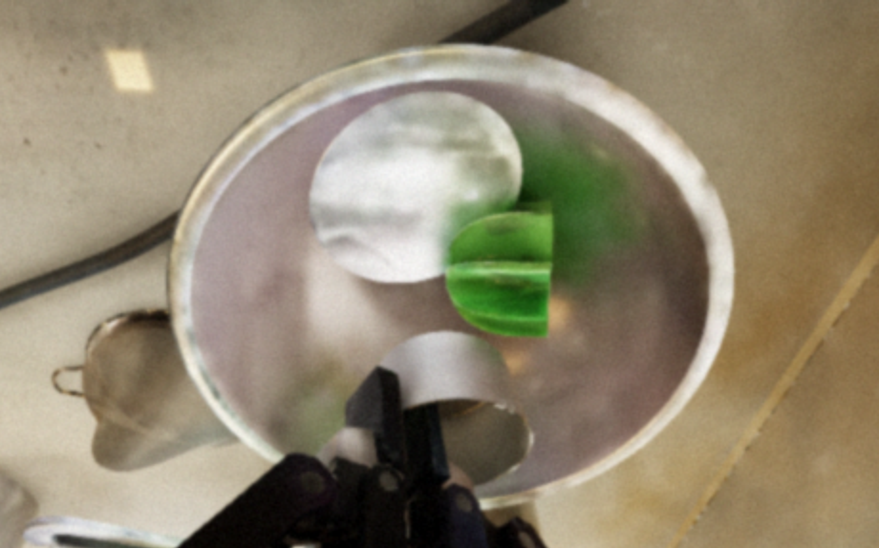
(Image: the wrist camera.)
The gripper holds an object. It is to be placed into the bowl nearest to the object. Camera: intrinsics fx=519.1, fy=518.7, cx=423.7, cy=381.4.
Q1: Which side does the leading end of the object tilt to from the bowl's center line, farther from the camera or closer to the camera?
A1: Closer
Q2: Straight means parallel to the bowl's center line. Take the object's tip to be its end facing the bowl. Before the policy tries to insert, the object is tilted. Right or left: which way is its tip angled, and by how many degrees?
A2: Left, 2 degrees
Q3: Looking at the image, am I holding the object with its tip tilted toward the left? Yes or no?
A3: Yes
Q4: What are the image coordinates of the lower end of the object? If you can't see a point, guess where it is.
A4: [441, 376]
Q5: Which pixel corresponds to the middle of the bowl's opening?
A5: [447, 360]
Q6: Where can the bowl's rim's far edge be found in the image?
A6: [453, 504]
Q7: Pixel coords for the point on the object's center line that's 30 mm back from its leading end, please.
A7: [448, 446]
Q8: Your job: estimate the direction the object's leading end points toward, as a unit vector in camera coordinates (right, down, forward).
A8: [-0.05, -0.76, 0.65]
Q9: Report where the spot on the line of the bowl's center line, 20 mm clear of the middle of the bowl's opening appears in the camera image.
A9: [449, 397]
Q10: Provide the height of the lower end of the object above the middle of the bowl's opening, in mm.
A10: 8.3 mm
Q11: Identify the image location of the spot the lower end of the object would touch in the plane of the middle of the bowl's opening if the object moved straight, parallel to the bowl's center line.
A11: [441, 361]
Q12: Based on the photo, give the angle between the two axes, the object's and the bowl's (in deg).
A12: 8°
